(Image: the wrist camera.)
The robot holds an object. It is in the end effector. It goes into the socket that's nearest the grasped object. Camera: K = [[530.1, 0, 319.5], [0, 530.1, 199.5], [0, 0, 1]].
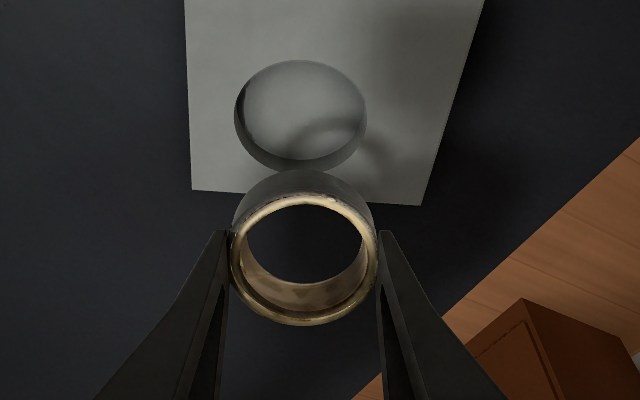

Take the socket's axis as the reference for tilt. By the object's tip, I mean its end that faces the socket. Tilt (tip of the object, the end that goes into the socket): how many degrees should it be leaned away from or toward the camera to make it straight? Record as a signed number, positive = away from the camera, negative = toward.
-16°
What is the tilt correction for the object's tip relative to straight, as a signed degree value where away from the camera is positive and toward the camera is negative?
-16°
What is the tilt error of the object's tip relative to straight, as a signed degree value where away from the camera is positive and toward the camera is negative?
+16°
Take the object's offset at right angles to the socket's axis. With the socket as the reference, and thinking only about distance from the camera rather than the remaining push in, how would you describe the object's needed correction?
Closer to the camera
